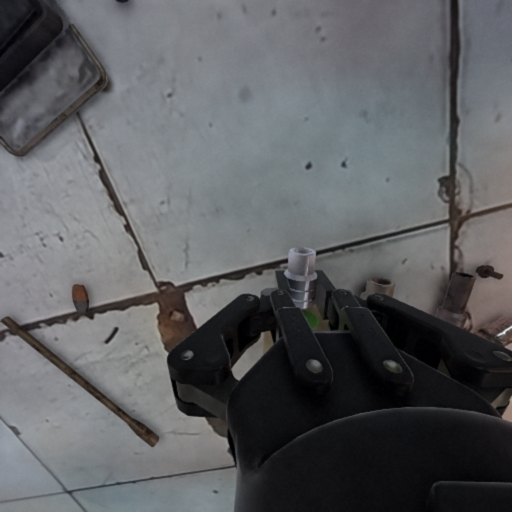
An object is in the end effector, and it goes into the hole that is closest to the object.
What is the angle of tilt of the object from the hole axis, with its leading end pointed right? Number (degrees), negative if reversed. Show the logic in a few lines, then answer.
Leading end at [298, 300]
30 mm back along its center line: [301, 266]
If it were straight, that would be at [301, 265]
The difference has a component of 0.2 px left
At about 1.33 px/mm, that's 0.2 / 1.33 = 0.2 mm
Its tail end leans asin(0.2 / 30) = 0° that way
=> 0
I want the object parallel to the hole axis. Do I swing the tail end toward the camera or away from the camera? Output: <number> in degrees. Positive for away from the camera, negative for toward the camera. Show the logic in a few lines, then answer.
If it were straight, the object would be seen about 61° from end-on
It's seen about 60° from end-on
Its tail end leans 61 - 60 = 1° toward the camera, so its leading end points away from the camera
=> 1
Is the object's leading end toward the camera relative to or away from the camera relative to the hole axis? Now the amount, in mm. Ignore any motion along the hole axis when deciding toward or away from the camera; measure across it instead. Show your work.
Leading end at [298, 300], hole at [302, 318]
Gap along the axis ≈ 19.4 mm
Pushed straight in, it lands at [297, 321]
Its miss has a component of 2.9 px toward the camera
Scale that way ≈ 0.69 px/mm
Offset = 2.9 / 0.69 = 4.2 mm
=> toward, 4.2 mm
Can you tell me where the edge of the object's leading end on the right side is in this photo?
[315, 302]
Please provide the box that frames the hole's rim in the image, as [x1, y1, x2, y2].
[286, 310, 318, 328]
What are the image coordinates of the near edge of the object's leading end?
[297, 309]
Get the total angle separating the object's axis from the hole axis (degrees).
0°
